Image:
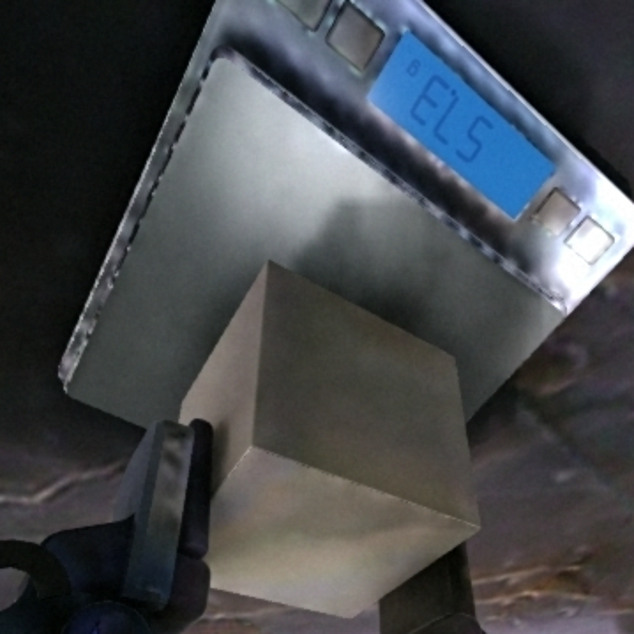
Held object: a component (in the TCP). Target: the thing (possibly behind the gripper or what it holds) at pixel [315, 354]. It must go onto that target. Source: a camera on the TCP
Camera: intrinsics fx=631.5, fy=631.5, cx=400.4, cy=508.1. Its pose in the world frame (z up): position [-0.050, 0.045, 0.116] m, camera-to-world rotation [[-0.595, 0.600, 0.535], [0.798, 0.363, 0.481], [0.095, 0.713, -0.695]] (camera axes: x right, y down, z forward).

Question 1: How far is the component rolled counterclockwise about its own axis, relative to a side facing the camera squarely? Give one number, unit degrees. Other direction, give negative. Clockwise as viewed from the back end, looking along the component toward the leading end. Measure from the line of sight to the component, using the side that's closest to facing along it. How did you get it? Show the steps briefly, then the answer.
Across its leading end, its midline runs from [220, 337] to [396, 415]
Square to the camera, that would run from [212, 374] to [413, 384]
So it's rolled about 28° clockwise
Answer: -28
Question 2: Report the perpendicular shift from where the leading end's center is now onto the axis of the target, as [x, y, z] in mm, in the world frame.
[0.0, -0.1, 0.0]
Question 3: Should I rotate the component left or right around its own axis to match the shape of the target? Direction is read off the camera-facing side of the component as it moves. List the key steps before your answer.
Across its leading end, its midline runs from [220, 337] to [396, 415]
Matched to the target, that would run from [221, 335] to [394, 416]
So it's rolled about 2° left
Answer: Right
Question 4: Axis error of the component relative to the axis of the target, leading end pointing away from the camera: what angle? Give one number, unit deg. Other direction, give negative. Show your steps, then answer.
If it were straight, the component would be seen about 34° from end-on
It's seen about 45° from end-on
Its back end leans 45 - 34 = 11° away from the camera, so its leading end points towards the camera
Answer: -11
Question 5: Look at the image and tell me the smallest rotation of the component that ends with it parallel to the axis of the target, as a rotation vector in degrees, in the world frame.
[5, -10, 0]
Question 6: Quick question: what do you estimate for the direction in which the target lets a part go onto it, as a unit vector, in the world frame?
[0.00, 0.00, -1.00]
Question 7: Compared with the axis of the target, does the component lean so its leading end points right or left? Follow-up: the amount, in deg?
1 degree right
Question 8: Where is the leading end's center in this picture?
[315, 379]
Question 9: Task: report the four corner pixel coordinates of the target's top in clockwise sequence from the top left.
[214, 37], [575, 314], [369, 526], [58, 393]
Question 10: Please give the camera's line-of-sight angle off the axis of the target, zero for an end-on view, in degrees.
32
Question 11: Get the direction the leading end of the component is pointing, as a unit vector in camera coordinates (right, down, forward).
[-0.06, -0.83, 0.55]
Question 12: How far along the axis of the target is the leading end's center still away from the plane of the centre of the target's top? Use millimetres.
11.5 mm
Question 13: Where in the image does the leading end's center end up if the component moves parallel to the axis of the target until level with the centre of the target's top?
[315, 354]
